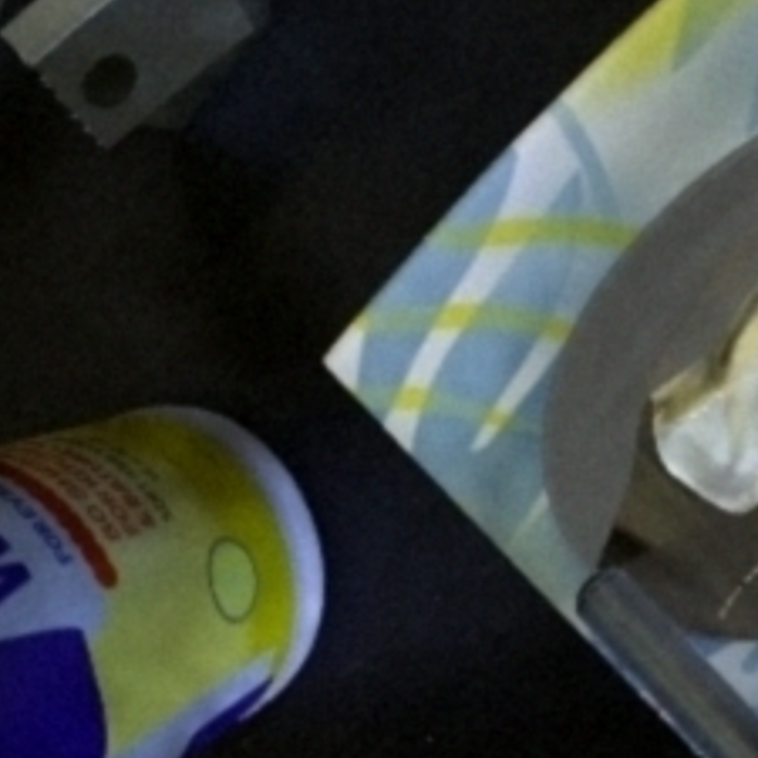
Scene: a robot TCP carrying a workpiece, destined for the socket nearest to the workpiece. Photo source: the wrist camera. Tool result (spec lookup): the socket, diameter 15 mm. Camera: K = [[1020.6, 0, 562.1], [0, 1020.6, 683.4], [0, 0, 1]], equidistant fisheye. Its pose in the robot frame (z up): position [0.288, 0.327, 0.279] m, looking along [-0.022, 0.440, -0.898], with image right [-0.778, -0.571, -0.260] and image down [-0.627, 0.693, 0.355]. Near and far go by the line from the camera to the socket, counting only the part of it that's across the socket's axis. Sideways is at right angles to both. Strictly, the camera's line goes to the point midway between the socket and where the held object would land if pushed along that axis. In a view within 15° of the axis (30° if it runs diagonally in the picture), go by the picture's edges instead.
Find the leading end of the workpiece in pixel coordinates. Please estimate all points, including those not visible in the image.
[591, 583]

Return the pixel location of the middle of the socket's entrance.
[109, 82]

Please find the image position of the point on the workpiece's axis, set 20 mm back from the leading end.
[683, 683]

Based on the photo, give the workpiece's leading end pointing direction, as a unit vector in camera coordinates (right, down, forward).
[-0.62, -0.71, 0.32]

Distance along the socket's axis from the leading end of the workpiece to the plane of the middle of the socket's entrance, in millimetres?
185.5 mm

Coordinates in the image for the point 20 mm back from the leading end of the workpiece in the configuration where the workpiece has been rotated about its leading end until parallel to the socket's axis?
[685, 683]

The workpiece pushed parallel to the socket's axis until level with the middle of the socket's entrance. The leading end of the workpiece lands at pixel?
[94, 81]

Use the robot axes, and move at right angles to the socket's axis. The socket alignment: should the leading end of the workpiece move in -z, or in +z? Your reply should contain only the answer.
-z

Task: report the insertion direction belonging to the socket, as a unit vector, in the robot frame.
[0.94, 0.00, -0.35]

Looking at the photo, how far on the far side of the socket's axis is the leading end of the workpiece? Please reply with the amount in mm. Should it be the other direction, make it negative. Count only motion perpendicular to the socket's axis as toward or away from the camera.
-3.3

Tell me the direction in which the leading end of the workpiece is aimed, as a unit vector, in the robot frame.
[0.92, 0.00, -0.38]

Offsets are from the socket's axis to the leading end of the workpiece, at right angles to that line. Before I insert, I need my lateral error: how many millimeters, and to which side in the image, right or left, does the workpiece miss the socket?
2.4 mm, left

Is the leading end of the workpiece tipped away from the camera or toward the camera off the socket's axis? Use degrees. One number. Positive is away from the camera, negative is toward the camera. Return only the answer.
+2
